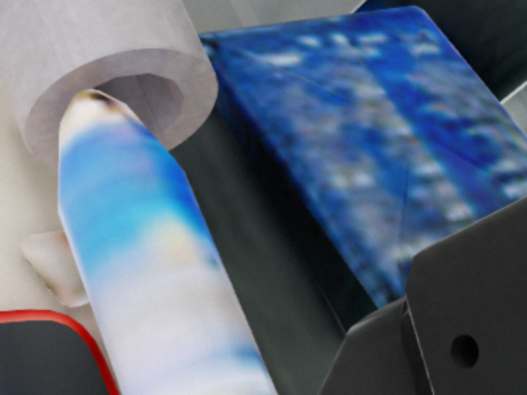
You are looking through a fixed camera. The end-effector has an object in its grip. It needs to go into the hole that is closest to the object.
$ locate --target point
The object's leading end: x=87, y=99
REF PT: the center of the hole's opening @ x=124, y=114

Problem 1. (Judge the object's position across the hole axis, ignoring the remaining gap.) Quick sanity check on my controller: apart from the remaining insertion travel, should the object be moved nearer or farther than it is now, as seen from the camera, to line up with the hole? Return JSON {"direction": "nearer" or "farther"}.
{"direction": "farther"}

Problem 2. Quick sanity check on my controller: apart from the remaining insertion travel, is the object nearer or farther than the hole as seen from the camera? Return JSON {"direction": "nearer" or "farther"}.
{"direction": "nearer"}

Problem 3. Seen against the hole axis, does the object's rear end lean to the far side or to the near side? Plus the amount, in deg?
1° to the near side
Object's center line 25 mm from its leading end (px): x=127, y=203
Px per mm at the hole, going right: 5.0
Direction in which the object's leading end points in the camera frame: [-0.42, -0.83, 0.36]
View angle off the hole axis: 56°
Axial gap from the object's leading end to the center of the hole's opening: 0.8 mm
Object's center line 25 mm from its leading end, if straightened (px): x=129, y=203
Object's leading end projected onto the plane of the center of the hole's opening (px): x=85, y=95
